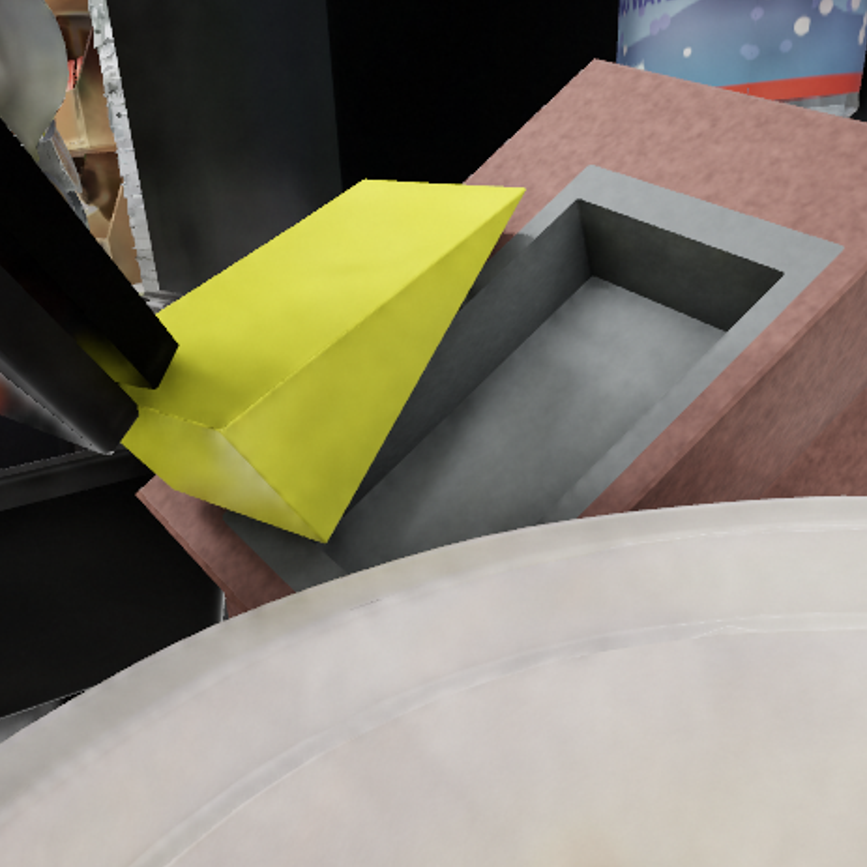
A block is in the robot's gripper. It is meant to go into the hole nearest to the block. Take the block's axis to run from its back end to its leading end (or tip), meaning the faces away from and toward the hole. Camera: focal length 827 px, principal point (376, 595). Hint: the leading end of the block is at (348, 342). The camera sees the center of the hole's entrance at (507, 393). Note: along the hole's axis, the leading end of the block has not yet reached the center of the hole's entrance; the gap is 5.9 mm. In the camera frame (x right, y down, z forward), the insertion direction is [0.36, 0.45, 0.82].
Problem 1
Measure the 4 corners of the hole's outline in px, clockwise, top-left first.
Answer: (264, 498), (577, 196), (785, 273), (419, 640)
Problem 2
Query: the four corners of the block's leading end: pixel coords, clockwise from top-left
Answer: (365, 180), (527, 191), (326, 546), (173, 490)
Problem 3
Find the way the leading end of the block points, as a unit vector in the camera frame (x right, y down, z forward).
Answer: [0.38, 0.40, 0.83]
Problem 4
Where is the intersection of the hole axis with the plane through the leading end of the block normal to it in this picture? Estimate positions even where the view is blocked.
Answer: (496, 364)
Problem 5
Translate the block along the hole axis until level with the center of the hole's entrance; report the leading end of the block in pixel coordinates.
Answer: (363, 369)
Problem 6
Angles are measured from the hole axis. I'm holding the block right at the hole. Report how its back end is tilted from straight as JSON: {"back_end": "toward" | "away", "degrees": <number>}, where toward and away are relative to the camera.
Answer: {"back_end": "toward", "degrees": 3}
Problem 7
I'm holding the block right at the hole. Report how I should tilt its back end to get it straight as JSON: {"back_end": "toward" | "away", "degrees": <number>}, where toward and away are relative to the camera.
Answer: {"back_end": "away", "degrees": 3}
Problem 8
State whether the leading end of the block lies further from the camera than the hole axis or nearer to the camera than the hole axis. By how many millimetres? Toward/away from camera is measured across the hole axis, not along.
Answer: 17.6 mm further
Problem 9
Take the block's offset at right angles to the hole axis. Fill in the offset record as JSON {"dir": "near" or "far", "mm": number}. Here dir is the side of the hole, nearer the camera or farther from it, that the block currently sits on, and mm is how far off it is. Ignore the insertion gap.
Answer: {"dir": "far", "mm": 17.6}
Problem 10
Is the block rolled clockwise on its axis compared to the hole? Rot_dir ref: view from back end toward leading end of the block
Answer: no
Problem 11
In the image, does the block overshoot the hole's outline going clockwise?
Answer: No.
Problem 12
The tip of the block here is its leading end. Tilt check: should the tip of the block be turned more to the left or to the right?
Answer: left
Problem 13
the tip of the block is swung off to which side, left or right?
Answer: right
